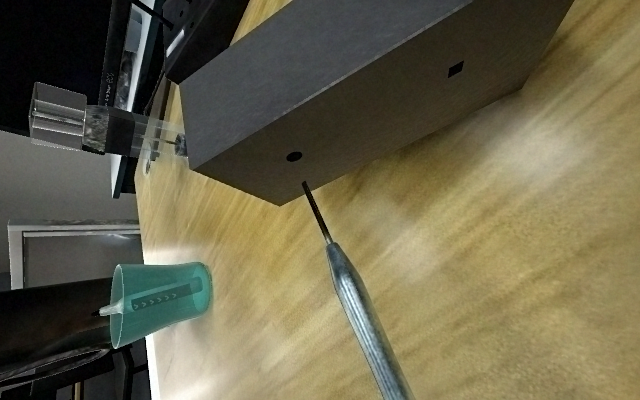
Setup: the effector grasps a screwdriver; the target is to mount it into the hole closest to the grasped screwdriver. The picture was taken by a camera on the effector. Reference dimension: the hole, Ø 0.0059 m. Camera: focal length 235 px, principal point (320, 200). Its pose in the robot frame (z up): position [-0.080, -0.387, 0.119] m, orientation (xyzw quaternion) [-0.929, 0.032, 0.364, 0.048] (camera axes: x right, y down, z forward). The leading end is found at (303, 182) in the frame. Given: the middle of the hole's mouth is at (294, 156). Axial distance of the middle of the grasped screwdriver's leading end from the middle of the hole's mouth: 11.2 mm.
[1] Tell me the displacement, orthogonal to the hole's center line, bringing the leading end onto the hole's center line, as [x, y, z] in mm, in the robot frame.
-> [-0.4, -0.2, -0.2]

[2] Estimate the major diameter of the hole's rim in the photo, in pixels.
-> 16

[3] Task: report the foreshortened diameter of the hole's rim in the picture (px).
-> 9

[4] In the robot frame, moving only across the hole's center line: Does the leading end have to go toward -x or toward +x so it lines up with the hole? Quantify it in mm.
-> 0.4 mm -x

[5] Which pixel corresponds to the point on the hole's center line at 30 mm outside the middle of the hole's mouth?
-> (320, 234)

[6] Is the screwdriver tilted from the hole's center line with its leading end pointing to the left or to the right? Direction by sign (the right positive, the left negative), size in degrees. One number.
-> -4.3

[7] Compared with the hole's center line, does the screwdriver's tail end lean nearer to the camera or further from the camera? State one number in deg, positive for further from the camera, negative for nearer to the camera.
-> -12.1

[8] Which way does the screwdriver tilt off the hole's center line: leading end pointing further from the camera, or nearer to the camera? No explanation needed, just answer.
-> further

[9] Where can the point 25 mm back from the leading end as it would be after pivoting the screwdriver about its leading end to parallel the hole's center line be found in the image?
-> (326, 252)

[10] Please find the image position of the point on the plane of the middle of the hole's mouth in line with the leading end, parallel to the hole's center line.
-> (294, 155)

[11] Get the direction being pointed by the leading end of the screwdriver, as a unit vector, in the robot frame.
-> [-0.56, 0.82, -0.11]

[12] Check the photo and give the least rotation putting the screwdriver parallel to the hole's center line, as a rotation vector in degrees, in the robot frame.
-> [6, 2, -11]

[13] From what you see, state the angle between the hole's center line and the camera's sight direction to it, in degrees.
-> 56.7

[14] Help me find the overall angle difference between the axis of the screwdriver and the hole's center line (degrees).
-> 12.9
